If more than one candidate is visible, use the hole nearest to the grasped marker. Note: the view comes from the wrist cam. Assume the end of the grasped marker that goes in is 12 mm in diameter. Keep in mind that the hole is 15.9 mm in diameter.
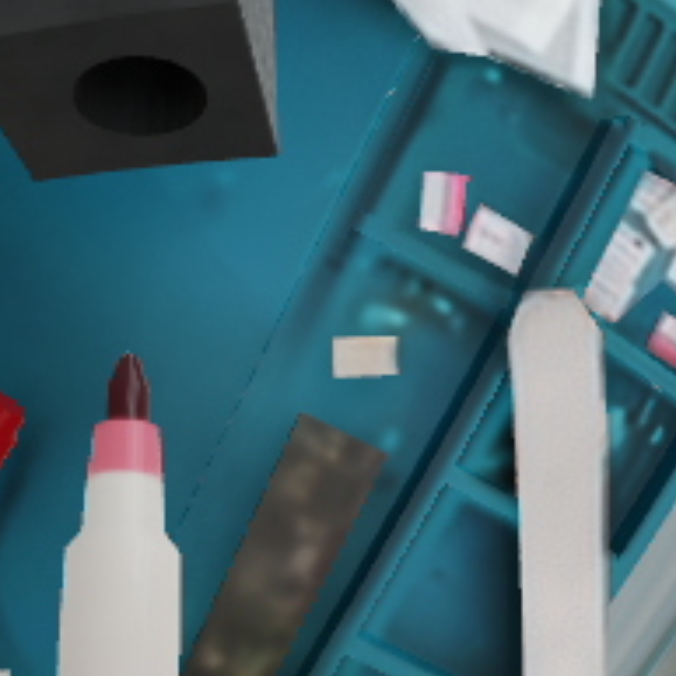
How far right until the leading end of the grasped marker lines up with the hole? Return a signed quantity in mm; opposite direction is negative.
0.2
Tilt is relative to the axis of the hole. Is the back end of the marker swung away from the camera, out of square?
Yes
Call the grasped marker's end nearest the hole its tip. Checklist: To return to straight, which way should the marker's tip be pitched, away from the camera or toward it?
The tip should be pitched 4° away from the camera.
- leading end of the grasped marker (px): (128, 352)
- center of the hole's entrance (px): (139, 97)
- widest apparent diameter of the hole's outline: 136 px
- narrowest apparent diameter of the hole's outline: 80 px
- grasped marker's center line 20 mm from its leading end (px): (122, 536)
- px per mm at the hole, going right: 8.5
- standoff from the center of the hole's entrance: 35.0 mm
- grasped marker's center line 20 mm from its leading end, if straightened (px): (121, 532)
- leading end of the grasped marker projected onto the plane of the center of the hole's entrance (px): (138, 96)
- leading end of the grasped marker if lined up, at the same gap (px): (130, 353)
